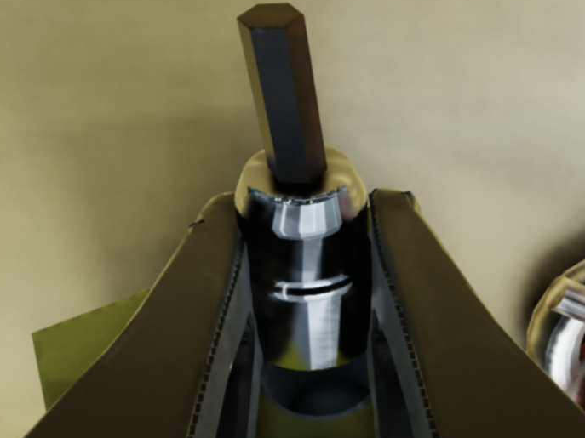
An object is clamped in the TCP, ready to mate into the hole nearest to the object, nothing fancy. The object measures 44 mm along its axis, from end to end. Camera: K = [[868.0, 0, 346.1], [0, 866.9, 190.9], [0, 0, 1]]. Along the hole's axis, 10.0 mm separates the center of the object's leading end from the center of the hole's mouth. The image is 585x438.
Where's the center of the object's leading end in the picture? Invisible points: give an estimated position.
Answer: [310, 328]

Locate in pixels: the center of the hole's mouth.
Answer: [318, 359]

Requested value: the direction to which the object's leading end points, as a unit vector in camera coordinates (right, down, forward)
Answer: [0.05, 0.75, 0.66]

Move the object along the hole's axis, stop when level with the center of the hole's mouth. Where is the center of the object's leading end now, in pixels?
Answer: [320, 359]

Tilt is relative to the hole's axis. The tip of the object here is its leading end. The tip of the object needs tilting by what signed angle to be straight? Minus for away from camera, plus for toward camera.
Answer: -14°

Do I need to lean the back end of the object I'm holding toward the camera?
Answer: Yes.

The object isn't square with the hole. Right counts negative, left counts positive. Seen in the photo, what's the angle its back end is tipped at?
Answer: -7°
